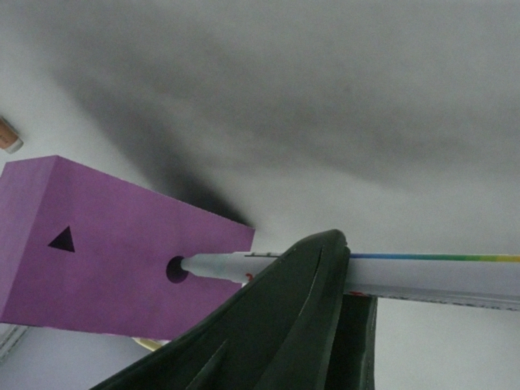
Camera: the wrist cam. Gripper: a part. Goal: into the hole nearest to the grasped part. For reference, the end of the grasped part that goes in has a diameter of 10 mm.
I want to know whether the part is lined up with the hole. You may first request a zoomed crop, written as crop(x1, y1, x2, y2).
crop(140, 210, 240, 310)
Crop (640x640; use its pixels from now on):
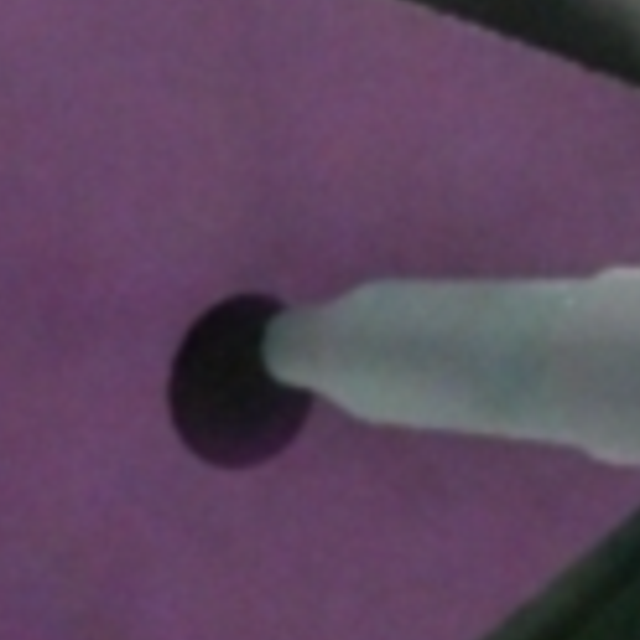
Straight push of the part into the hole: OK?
No. Swing the part's tail end 5° down in the image, pivoting on its leading end. Move the part 2 mm down in the image. Then push it straight in.
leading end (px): (255, 343)
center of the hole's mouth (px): (244, 381)
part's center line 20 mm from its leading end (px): (462, 355)
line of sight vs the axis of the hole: 35°
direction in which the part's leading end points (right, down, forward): [-0.70, 0.08, 0.71]
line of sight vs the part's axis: 34°
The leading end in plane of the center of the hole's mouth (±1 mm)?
yes
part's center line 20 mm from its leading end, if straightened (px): (463, 388)
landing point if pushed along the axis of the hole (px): (252, 343)
